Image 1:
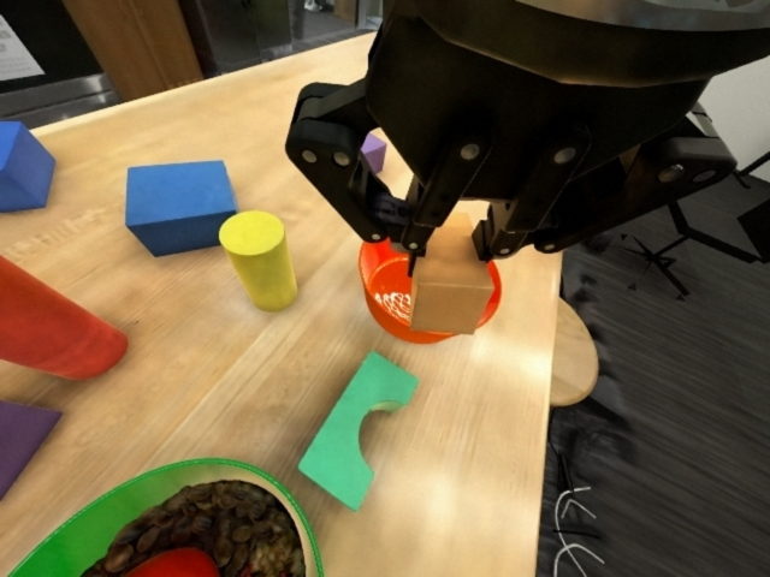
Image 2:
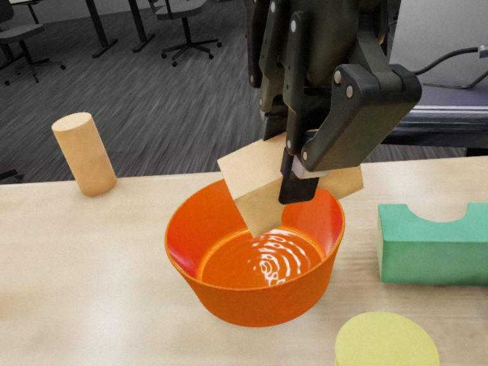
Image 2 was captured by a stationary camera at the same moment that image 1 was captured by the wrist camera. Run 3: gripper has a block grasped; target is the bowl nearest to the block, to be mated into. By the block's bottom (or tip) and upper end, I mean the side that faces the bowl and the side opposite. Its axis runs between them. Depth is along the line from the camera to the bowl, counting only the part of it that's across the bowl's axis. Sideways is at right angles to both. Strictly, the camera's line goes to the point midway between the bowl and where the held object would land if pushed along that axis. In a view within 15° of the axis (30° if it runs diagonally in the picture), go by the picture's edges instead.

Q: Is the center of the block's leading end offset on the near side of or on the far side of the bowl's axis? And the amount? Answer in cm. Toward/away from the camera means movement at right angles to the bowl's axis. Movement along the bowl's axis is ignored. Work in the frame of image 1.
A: Near side, 2.99 cm
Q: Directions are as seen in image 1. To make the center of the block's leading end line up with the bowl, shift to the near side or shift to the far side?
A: Far side
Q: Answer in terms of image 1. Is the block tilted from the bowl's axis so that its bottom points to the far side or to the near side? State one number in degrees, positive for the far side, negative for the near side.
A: -7
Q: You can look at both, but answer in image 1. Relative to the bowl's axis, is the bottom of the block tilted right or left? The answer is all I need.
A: Right
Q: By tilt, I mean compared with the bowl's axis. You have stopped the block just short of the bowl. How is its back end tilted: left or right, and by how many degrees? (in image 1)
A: Left, 13°
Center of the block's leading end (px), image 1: (435, 288)
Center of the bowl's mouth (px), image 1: (432, 266)
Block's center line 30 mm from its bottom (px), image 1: (444, 254)
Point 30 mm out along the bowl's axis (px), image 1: (446, 240)
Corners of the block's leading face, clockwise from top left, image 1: (408, 254), (455, 257), (472, 335), (409, 331)
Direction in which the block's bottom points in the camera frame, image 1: [-0.03, 0.71, 0.70]
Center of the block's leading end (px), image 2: (297, 193)
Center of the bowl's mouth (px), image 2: (252, 220)
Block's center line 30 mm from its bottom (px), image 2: (287, 162)
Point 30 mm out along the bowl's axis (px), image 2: (246, 183)
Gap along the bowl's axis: 1.35 cm
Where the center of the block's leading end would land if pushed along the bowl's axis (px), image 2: (298, 210)
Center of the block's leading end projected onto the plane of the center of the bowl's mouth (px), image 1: (429, 298)
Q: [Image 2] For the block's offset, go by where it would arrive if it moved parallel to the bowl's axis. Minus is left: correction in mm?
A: -31.4 mm
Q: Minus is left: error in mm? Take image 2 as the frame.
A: 31.4 mm
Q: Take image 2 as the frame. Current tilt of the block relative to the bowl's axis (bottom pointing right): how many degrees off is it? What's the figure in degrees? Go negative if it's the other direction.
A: 9
